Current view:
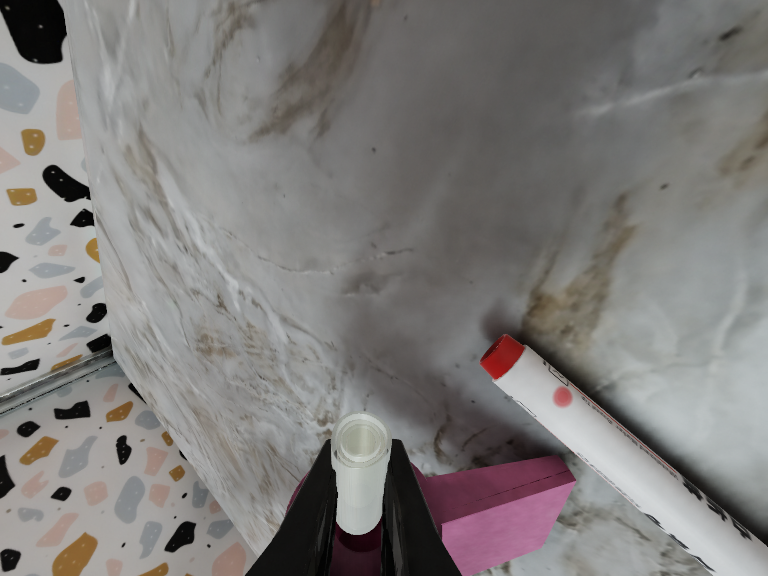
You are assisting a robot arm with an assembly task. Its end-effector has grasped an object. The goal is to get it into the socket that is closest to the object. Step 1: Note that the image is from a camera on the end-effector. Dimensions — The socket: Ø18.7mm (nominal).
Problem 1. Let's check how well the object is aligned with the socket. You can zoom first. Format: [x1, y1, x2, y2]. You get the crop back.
[270, 366, 480, 576]
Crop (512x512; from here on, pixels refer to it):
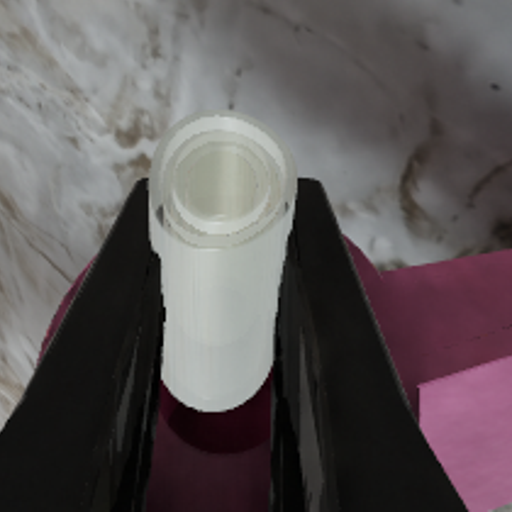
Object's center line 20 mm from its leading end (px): (218, 257)
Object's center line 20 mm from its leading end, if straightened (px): (214, 239)

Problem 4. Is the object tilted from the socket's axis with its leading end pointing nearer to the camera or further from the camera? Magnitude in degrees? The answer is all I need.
Further, 5.9°

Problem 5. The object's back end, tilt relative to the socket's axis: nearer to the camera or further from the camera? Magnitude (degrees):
Nearer, 5.9°
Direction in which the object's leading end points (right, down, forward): [-0.06, 0.83, 0.55]
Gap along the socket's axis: 2.3 mm

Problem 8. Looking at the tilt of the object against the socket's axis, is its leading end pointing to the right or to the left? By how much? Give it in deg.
Left, 1.3°

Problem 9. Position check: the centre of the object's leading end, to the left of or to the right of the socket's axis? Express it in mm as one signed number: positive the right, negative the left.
-1.5

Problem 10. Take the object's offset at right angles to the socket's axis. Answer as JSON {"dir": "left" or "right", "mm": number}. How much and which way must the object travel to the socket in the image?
{"dir": "right", "mm": 1.5}

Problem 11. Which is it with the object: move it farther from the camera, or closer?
Move it closer to the camera, 1.6 mm.

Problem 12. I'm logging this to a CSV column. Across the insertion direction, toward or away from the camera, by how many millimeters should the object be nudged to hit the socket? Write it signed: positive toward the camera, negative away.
1.6
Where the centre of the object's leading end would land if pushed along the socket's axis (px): (215, 350)
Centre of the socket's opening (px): (227, 363)
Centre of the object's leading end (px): (215, 339)
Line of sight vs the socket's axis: 26.8°
